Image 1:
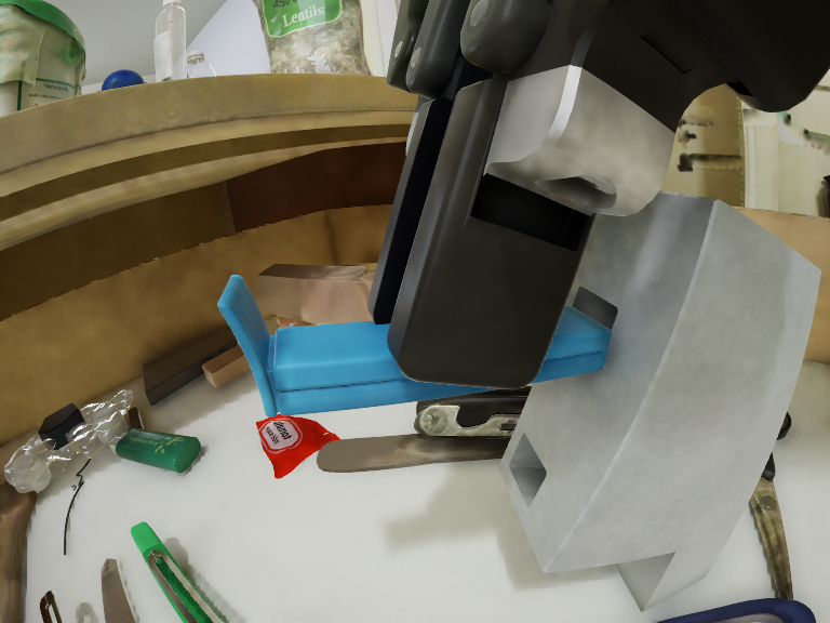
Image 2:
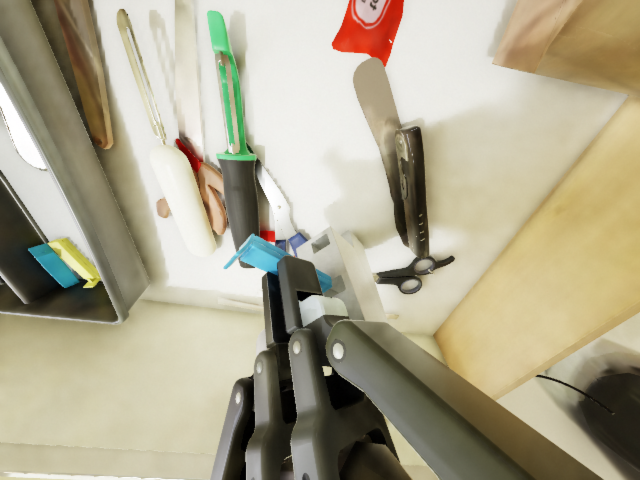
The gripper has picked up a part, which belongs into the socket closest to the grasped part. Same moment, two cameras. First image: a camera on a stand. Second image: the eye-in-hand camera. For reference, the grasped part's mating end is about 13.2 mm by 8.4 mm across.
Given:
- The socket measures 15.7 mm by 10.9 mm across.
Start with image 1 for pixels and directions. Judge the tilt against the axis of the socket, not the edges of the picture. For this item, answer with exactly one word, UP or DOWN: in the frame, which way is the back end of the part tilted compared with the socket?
DOWN
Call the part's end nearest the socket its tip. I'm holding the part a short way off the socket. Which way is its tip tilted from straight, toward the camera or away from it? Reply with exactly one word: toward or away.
away
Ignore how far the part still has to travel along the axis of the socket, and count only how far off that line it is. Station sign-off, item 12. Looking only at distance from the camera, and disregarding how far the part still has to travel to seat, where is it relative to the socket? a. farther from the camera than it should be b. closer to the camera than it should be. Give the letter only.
b
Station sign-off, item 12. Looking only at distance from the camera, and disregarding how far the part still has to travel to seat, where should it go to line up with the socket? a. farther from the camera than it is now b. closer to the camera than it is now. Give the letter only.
a
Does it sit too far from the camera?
No.
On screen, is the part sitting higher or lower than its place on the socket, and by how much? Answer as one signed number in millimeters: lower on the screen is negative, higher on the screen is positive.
-2.9 mm
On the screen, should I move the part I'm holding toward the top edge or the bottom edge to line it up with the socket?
top
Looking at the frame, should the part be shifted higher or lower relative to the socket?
Higher
